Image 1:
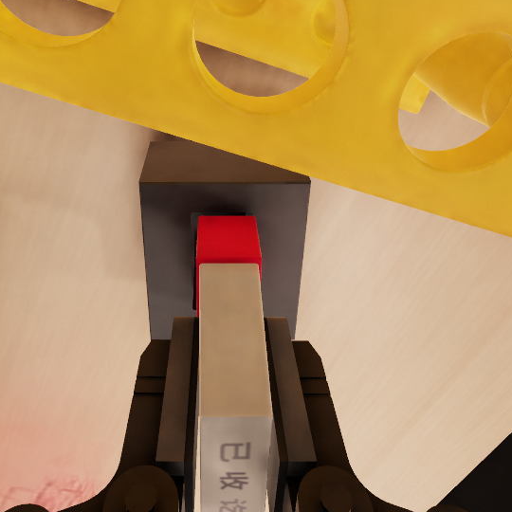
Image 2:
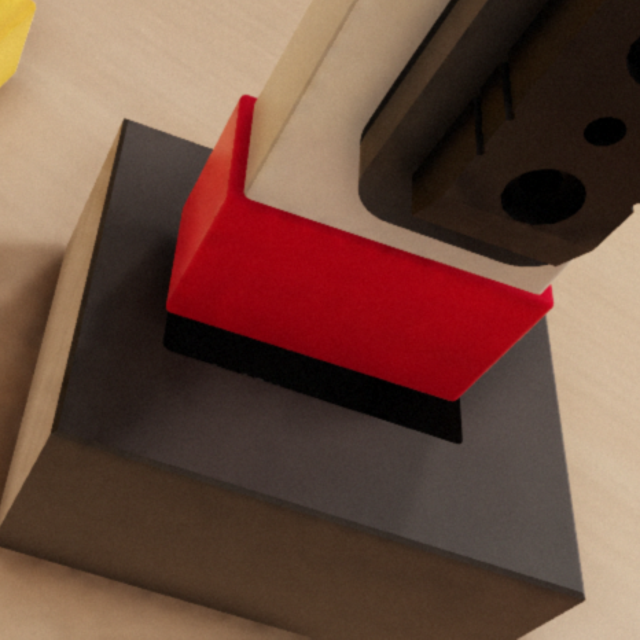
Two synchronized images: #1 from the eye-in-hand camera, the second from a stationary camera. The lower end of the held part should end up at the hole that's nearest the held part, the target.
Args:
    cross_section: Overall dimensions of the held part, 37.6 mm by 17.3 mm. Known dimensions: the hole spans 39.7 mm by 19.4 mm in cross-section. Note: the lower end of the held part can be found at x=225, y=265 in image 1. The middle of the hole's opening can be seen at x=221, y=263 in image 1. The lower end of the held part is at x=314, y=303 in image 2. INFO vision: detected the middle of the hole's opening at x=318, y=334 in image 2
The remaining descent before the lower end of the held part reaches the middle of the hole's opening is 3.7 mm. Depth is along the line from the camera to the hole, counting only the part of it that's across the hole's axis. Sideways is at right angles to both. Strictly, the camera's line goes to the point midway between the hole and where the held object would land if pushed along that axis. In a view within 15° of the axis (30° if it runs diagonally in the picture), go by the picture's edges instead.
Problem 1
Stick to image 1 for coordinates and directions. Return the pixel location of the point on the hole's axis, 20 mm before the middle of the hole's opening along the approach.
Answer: x=222, y=308
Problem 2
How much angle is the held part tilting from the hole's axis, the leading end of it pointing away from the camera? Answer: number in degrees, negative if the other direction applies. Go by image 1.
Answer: 1
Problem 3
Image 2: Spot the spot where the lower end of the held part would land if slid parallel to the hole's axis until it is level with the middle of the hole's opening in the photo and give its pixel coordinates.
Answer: x=301, y=320
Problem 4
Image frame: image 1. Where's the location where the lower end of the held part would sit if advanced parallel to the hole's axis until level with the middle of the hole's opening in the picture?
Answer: x=225, y=258
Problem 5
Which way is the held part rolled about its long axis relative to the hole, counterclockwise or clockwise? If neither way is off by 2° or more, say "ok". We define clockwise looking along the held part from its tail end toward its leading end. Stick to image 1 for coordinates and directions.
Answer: ok
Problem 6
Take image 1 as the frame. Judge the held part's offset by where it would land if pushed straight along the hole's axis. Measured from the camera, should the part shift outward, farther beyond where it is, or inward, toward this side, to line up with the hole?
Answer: Outward
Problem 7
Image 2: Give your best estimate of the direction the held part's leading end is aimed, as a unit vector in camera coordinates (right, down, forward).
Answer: [-0.28, 0.60, 0.75]
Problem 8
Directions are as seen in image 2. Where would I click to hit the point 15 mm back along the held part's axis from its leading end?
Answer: x=369, y=230
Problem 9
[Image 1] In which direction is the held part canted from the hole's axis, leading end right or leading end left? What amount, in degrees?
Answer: 0°
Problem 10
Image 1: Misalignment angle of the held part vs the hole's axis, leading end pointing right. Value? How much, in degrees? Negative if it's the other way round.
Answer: 0
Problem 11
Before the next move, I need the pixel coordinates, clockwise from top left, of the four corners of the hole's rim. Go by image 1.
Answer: x=190, y=212, x=252, y=212, x=248, y=309, x=192, y=310
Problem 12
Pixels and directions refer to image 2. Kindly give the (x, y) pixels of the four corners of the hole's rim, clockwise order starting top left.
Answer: x=181, y=229, x=454, y=322, x=463, y=446, x=161, y=348
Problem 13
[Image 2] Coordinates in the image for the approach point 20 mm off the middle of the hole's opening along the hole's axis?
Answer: x=396, y=239
